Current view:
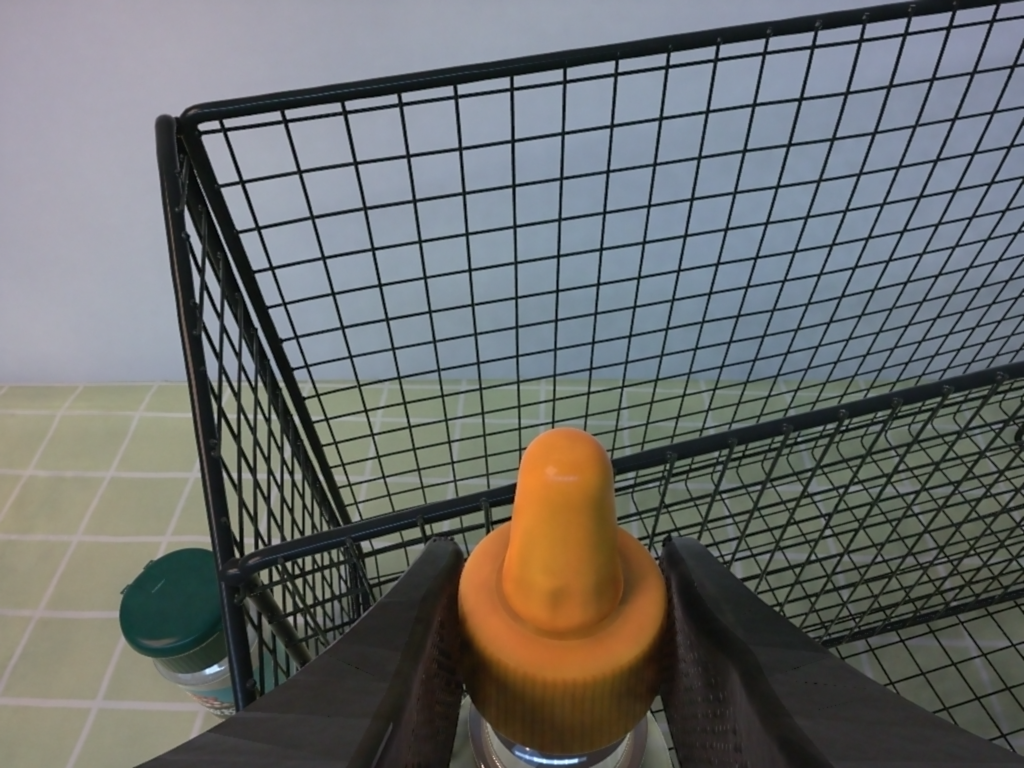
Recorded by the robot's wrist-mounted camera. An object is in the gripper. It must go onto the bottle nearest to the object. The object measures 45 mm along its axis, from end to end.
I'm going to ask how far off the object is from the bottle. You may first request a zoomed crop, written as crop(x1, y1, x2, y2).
crop(310, 278, 800, 768)
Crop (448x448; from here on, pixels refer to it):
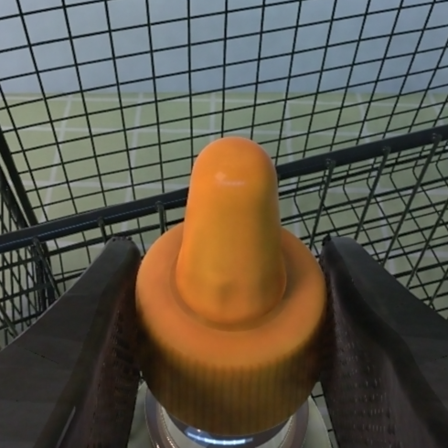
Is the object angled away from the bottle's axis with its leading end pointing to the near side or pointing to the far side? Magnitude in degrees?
near side, 13.2°
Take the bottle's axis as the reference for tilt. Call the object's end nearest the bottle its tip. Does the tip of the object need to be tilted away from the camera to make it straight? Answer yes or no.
yes
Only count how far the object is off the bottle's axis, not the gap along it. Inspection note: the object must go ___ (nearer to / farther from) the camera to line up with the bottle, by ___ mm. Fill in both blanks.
Nearer to, 3 mm
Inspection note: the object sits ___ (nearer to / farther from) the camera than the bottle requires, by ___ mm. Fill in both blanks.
Farther from, 3 mm
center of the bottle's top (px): x=226, y=395
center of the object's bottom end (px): x=228, y=346
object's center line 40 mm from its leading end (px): x=234, y=175
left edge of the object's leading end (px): x=139, y=338
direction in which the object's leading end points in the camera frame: [0.02, 0.82, 0.58]
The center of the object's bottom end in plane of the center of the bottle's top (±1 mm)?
no
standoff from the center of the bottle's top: 19 mm
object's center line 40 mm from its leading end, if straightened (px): x=234, y=230
